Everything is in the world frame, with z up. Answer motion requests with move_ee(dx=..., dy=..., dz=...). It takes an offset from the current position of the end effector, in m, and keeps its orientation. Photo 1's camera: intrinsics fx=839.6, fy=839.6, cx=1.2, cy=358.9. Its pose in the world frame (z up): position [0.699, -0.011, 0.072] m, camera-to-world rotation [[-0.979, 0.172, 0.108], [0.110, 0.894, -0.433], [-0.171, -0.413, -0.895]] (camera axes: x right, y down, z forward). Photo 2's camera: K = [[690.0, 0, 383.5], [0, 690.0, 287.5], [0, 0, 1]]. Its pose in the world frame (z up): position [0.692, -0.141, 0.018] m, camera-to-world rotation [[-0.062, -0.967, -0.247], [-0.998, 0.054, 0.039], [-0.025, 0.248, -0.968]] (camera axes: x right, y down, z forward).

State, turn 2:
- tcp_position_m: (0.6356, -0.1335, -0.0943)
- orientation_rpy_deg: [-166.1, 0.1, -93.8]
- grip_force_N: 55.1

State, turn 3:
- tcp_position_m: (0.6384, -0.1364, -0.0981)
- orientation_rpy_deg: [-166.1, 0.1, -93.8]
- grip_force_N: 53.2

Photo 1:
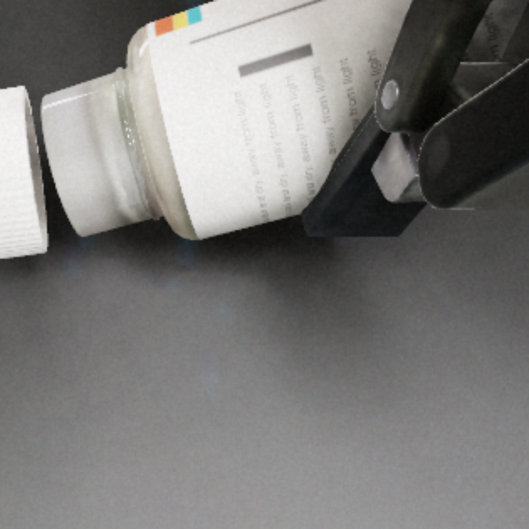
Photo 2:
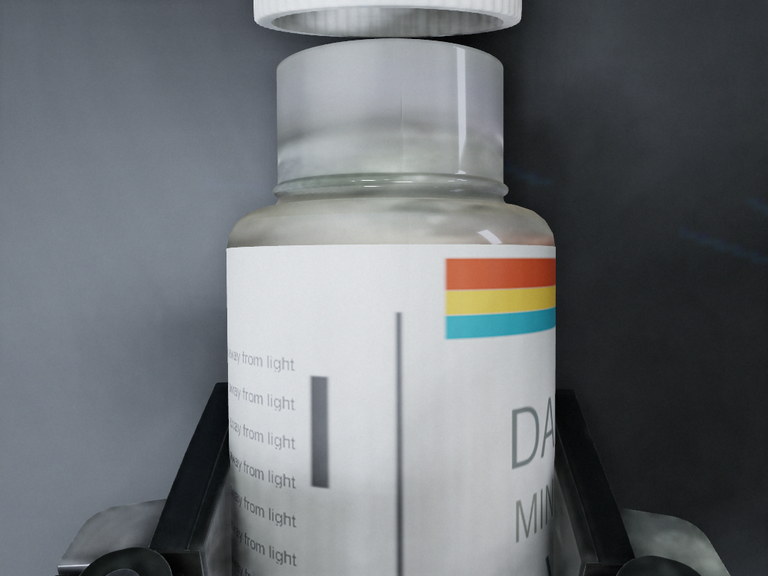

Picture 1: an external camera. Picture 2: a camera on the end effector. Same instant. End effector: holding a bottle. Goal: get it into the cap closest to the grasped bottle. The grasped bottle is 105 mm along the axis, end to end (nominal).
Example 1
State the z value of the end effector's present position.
-0.0981

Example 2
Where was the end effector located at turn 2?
(0.6356, -0.1335, -0.0943)

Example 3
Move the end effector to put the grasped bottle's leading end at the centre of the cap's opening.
move_ee(dx=0.0073, dy=-0.0001, dz=0.0007)

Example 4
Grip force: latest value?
53.2 N
